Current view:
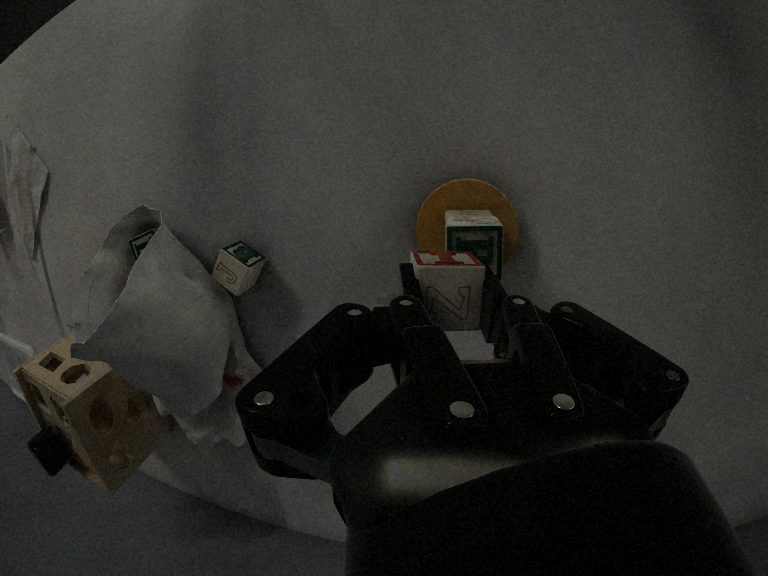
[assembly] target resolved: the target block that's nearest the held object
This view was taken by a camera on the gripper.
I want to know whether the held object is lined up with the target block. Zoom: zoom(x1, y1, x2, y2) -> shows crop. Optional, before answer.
zoom(340, 210, 530, 400)
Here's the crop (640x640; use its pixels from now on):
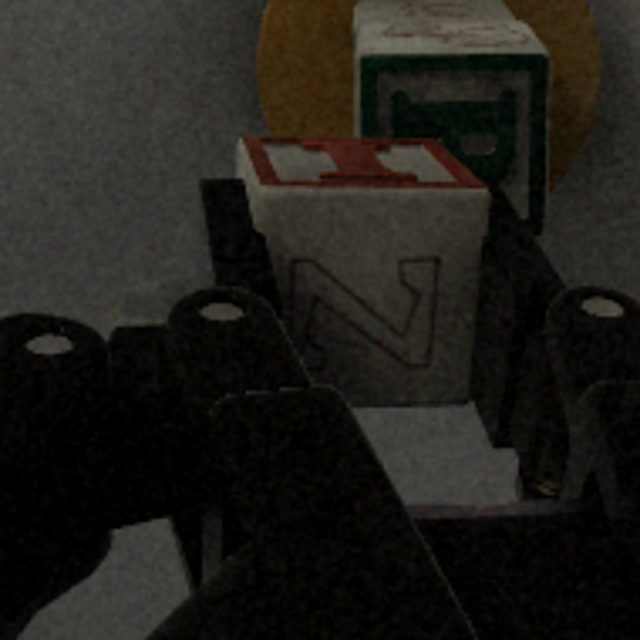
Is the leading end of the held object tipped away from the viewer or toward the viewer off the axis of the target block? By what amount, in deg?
Away, 1°
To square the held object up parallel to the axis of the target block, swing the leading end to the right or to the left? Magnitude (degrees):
Right, 11°
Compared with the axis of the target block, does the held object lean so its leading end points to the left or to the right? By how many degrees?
Left, 11°
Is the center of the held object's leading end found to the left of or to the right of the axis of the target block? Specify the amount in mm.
Left, 19.0 mm
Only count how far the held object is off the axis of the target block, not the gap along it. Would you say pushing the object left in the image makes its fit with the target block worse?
Yes
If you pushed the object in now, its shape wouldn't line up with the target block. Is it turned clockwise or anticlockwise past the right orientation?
It's turned clockwise past it.
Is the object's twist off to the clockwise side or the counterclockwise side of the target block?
clockwise
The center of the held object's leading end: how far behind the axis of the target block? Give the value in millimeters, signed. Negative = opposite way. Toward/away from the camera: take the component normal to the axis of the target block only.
10.3
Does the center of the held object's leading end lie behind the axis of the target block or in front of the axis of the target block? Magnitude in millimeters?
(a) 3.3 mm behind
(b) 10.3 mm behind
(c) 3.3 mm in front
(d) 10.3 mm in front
b
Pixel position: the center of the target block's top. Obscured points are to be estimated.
[454, 146]
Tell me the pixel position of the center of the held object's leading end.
[334, 234]
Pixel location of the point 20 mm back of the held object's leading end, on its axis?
[357, 277]
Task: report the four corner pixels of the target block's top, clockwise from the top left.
[354, 51], [552, 50], [547, 239], [358, 239]
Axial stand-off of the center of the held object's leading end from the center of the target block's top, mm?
Hard to tell when looking along the axis: about 0 to 20 mm. A side view would help.
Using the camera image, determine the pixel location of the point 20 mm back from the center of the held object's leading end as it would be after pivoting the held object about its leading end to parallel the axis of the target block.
[328, 281]
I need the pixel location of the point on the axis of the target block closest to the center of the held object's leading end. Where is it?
[458, 163]
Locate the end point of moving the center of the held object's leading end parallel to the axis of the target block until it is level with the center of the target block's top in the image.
[336, 214]
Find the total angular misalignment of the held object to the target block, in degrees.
11°
